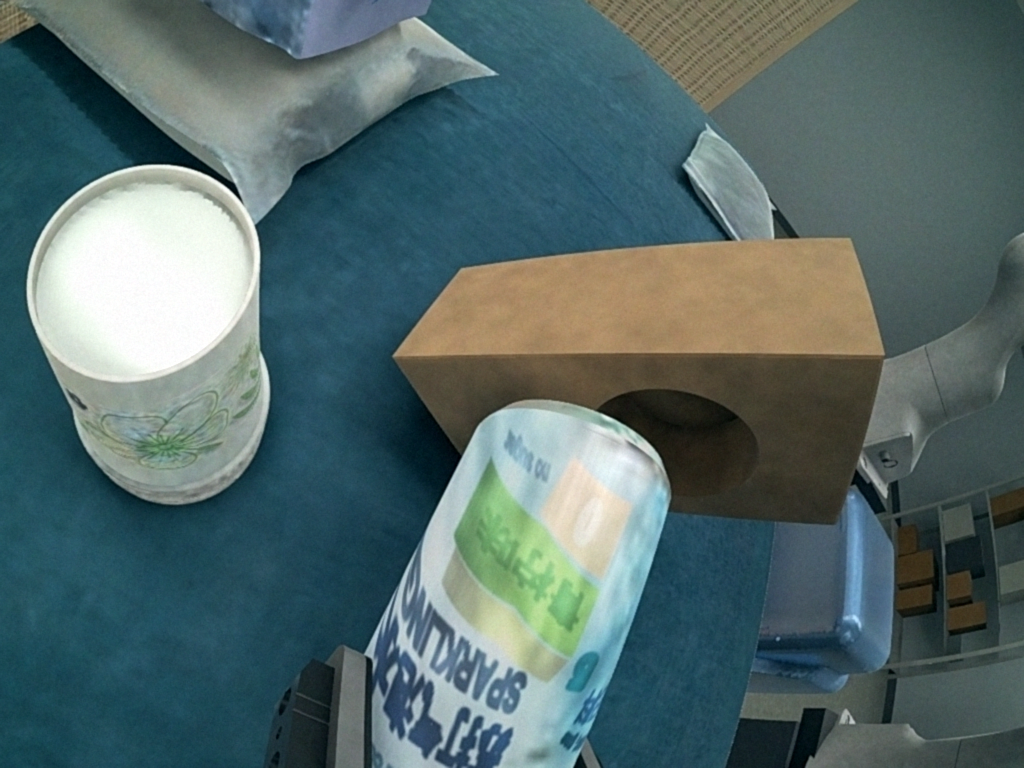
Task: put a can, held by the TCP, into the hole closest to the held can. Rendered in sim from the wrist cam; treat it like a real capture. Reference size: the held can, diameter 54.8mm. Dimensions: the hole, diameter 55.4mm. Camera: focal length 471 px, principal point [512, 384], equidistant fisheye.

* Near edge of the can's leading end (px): [582, 404]
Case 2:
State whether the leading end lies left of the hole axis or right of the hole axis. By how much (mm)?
Left, 26 mm
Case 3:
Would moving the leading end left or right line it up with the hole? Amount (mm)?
Right, 26 mm
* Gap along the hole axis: 19 mm
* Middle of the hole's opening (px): [672, 450]
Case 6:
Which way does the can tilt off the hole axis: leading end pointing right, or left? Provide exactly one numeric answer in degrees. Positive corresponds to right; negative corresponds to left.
1
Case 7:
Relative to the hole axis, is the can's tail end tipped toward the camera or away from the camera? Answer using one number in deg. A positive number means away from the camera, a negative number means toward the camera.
7
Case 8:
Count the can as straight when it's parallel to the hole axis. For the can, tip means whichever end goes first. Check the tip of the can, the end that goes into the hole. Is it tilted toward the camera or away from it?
Toward the camera
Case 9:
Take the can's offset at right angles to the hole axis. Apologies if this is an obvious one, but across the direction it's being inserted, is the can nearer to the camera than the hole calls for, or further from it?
nearer
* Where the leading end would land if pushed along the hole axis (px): [597, 400]
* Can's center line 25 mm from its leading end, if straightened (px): [547, 530]
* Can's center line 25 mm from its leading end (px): [545, 534]
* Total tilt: 7°
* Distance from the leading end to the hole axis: 30 mm
